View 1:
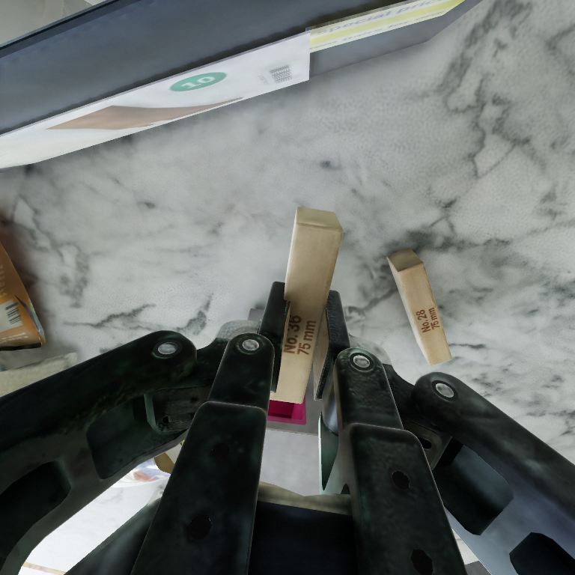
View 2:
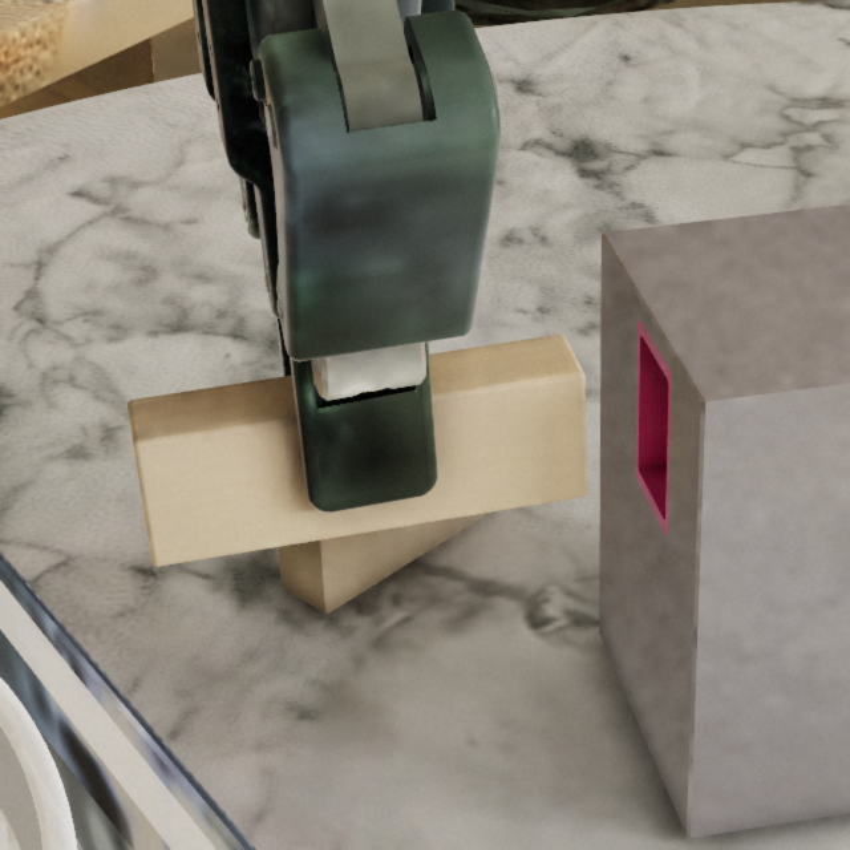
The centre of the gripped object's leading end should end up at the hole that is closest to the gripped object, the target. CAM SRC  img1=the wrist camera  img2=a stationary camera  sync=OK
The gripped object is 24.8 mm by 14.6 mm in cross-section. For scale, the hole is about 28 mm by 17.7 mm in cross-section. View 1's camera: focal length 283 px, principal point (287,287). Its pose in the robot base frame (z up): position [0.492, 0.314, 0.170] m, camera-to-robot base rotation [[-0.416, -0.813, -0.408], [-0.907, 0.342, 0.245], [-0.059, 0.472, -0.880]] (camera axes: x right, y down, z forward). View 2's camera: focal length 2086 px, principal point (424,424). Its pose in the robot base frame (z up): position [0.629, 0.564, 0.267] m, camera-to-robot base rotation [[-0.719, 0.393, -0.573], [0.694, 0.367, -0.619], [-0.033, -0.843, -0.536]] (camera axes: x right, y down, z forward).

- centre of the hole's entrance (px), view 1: (284,392)
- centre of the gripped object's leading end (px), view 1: (286,380)
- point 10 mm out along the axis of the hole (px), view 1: (287,378)
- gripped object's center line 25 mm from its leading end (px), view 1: (294,336)
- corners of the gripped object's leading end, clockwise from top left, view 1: (272,359), (302,363), (302,405), (267,400)
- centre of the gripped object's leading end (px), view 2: (576,414)
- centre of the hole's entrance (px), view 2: (652,427)
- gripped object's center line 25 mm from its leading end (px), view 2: (433,437)
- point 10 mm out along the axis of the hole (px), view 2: (596,434)
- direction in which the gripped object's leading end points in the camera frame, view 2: [0.98, -0.15, 0.13]
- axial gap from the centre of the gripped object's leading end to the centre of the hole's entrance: 13.8 mm
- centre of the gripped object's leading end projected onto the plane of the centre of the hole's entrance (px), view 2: (655,404)
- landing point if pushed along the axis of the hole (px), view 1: (281,401)
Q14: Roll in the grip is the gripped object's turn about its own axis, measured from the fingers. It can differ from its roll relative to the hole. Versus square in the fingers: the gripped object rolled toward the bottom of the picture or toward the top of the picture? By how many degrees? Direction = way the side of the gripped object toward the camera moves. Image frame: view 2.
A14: 1° up
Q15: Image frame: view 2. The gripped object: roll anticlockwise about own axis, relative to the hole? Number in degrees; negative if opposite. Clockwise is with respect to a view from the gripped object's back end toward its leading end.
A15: -1
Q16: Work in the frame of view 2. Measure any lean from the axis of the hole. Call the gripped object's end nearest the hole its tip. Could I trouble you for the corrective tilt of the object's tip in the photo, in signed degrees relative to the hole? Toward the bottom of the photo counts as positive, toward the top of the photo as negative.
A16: +2°
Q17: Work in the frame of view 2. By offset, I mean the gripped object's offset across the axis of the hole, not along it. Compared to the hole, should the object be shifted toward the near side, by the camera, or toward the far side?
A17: Toward the far side, 3.7 mm.
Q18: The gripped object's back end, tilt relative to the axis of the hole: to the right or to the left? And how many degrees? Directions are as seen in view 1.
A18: 1° left
